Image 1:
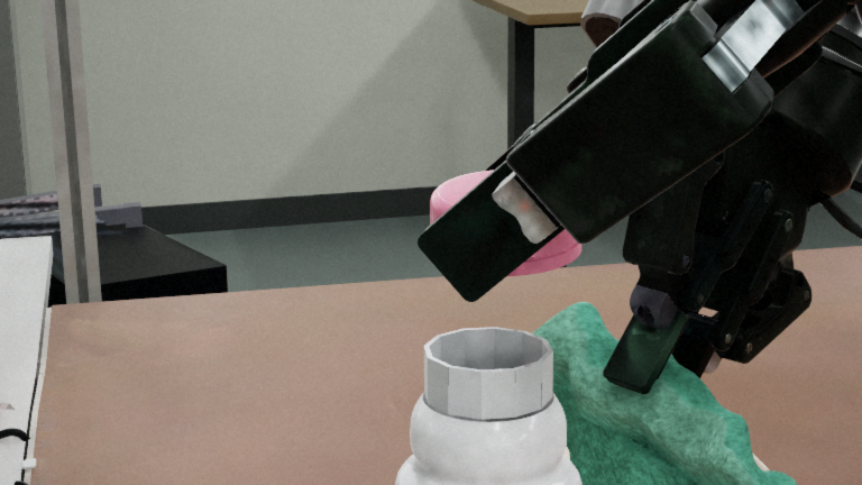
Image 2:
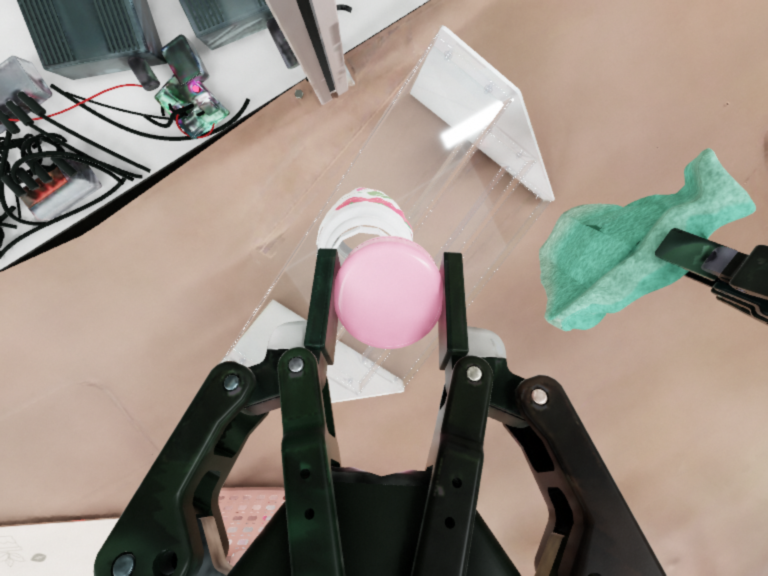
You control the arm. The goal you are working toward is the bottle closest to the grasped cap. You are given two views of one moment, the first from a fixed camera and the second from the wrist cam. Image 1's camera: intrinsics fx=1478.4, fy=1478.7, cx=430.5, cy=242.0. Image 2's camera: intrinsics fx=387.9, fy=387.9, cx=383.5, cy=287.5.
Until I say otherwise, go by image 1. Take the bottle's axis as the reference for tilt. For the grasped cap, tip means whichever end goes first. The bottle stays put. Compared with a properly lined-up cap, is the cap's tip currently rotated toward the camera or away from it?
The tip is rotated 4° away from the camera.

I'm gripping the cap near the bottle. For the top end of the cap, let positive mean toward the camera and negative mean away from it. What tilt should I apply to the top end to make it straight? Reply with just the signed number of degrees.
-4

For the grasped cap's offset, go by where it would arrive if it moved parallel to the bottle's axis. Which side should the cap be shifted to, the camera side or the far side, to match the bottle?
The camera side, 8 mm.
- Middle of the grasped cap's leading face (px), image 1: [506, 248]
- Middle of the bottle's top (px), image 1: [488, 348]
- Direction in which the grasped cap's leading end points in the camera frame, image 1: [0.03, 0.94, 0.35]
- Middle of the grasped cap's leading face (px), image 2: [389, 287]
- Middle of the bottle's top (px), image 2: [365, 267]
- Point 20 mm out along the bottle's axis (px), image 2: [365, 277]
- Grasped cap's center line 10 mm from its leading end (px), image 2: [388, 294]
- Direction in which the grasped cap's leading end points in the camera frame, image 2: [0.03, -0.26, 0.97]
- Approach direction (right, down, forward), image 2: [-0.05, -0.26, 0.97]
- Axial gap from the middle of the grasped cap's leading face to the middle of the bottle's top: 25 mm
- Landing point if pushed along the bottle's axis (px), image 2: [385, 272]
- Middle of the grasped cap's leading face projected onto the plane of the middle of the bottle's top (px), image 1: [505, 337]

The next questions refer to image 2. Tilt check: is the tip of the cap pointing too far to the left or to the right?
right

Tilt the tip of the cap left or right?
Left
